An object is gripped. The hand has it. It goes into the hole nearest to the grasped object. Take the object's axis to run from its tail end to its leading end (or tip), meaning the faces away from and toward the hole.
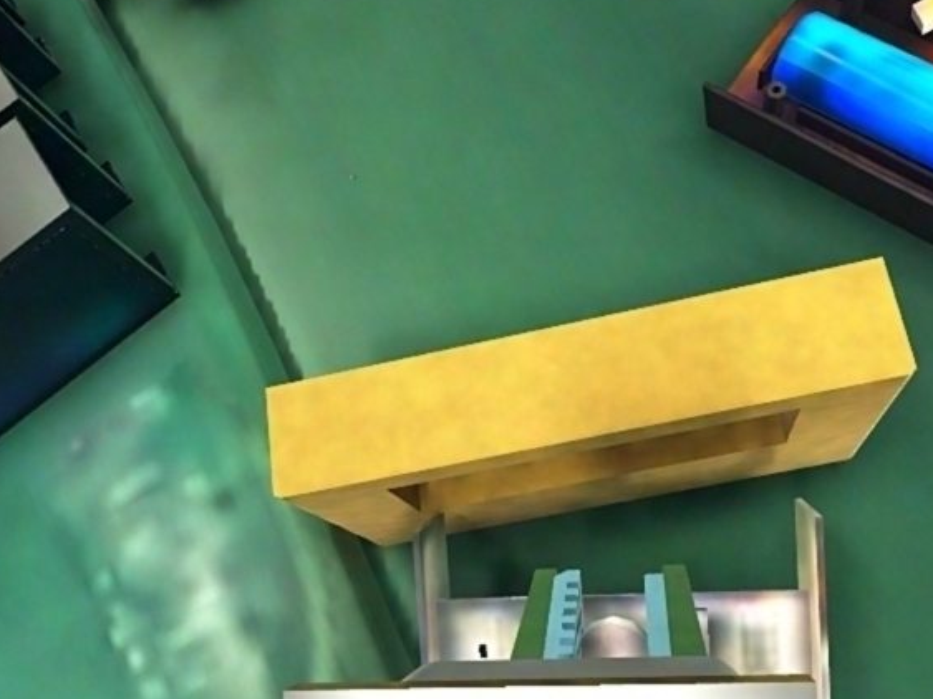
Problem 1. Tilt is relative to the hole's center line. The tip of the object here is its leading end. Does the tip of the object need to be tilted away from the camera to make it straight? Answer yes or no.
yes
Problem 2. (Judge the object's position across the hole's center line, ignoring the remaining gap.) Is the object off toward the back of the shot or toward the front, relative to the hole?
Toward the back
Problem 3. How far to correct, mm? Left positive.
1.7 mm
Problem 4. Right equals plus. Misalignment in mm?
1.7 mm
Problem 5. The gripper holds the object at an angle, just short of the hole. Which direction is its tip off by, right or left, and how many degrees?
Right, 7 degrees
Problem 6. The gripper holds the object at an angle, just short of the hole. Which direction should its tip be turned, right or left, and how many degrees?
Left, 7 degrees
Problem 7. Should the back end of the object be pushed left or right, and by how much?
Right, 7°
